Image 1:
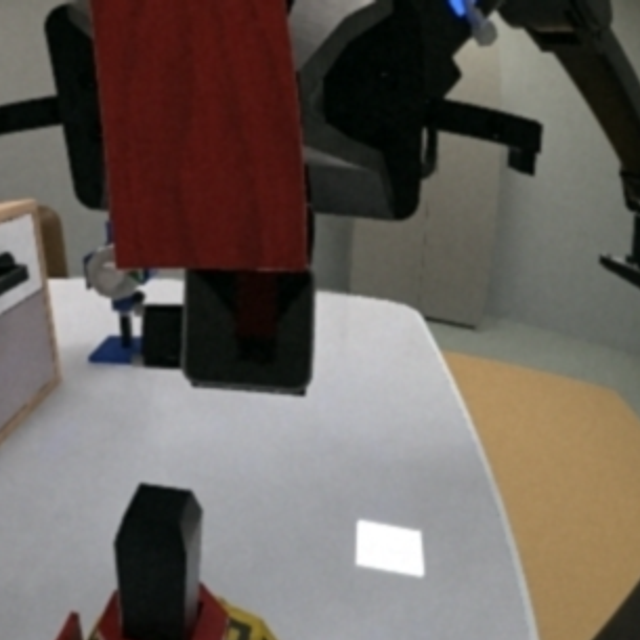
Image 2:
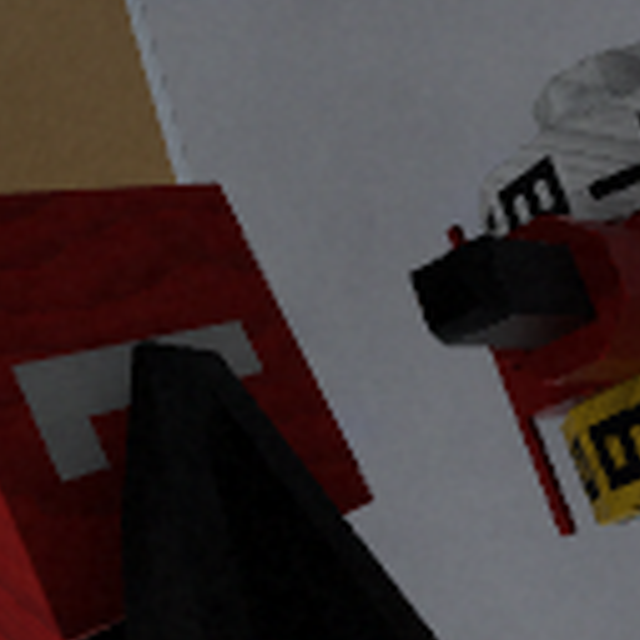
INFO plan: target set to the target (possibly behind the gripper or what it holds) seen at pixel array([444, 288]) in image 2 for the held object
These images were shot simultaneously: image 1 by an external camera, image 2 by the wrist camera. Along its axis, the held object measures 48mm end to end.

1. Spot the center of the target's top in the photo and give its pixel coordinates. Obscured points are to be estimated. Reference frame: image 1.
[157, 501]
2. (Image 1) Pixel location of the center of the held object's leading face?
[225, 260]
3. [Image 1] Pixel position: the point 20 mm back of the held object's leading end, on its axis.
[216, 115]
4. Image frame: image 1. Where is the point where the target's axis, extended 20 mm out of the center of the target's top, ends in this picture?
[153, 385]
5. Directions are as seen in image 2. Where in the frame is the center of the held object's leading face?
[236, 371]
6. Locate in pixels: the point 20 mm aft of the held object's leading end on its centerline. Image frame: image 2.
[121, 400]
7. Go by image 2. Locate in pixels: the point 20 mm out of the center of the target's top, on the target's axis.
[354, 282]
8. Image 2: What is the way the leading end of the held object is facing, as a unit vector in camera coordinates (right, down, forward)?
[0.60, -0.08, 0.80]
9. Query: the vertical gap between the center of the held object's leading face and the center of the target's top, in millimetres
35.8
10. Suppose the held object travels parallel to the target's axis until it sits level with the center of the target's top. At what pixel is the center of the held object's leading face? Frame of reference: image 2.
[413, 368]
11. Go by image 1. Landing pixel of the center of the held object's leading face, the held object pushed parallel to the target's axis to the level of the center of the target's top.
[221, 480]
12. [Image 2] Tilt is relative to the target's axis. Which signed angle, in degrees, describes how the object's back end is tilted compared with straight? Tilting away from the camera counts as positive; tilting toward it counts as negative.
-6°
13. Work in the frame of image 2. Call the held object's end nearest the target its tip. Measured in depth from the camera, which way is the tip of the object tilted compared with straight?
Away from the camera
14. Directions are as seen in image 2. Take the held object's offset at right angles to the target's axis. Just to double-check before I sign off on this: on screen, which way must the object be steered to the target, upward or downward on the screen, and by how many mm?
Upward, 10.9 mm
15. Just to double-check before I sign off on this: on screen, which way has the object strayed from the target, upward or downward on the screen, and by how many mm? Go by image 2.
Downward, 10.9 mm
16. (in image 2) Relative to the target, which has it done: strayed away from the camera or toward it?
away
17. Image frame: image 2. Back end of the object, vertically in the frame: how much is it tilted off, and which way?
8°, down
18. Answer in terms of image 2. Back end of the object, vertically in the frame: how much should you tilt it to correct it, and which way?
8°, up
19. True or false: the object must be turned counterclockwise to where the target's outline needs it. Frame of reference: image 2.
False
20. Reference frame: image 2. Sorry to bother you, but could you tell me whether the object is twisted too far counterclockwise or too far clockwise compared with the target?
Counterclockwise
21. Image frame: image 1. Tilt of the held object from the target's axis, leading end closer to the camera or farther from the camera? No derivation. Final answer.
closer
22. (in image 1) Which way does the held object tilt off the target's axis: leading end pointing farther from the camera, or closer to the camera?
closer
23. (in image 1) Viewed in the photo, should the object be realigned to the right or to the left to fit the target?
Left
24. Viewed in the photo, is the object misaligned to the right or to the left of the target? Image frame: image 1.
Right
